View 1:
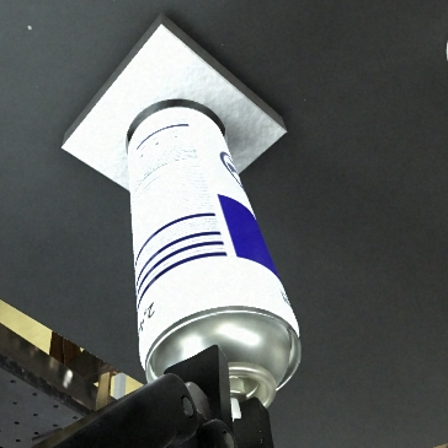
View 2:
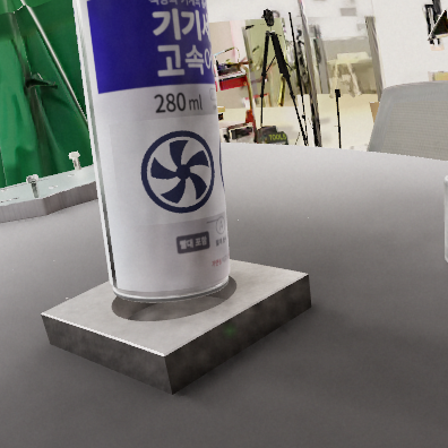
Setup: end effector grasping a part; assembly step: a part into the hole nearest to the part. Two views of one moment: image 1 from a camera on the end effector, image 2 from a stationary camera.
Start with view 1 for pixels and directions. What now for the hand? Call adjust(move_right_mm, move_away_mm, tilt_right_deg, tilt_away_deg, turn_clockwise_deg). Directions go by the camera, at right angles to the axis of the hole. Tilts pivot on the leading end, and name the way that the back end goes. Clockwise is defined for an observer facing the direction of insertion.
adjust(0.4, -0.1, -5, 5, 0)
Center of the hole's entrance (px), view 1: (176, 145)
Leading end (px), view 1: (176, 150)
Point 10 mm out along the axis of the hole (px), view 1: (176, 154)
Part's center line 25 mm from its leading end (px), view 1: (180, 170)
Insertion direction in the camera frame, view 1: [-0.01, -0.68, 0.73]
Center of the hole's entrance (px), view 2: (173, 293)
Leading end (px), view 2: (170, 284)
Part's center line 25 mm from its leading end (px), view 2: (165, 236)
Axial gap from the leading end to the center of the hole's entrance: 5 mm
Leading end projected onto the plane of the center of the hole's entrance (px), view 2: (172, 293)
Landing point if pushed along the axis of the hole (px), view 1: (175, 145)
